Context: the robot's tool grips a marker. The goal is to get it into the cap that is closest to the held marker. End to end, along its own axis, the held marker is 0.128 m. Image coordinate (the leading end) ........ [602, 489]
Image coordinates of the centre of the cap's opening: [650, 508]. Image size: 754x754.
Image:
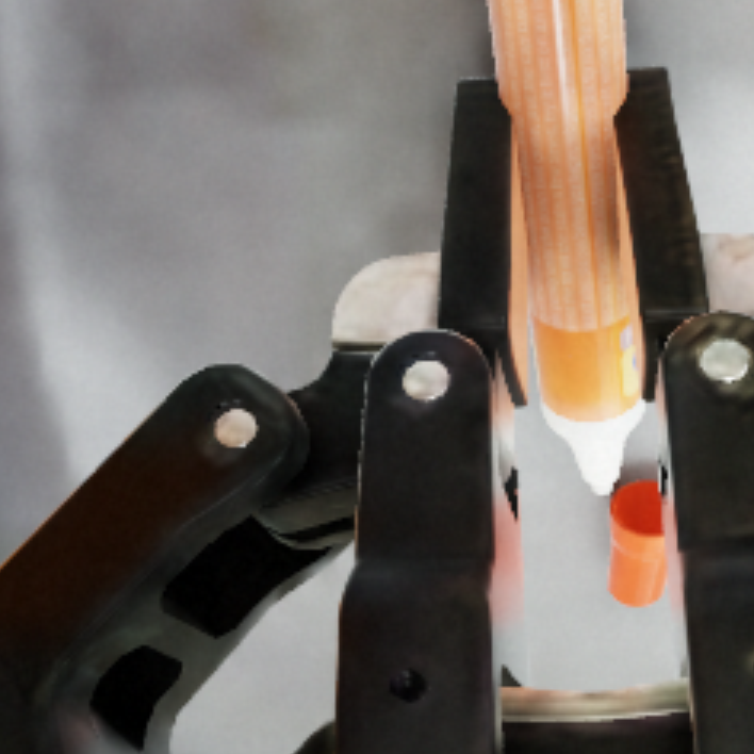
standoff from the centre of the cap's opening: 10 mm
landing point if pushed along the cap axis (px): [598, 523]
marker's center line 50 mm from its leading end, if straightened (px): [627, 268]
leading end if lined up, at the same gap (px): [655, 473]

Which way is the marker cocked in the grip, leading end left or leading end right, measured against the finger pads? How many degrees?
0 degrees

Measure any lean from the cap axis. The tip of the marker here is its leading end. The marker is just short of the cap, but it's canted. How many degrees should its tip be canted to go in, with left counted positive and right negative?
+7°

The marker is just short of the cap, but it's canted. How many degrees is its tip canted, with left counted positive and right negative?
-7°

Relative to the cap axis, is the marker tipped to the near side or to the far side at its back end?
near side

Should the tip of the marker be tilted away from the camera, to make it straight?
No

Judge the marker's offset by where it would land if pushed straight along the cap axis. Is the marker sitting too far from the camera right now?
No

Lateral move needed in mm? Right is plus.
9 mm
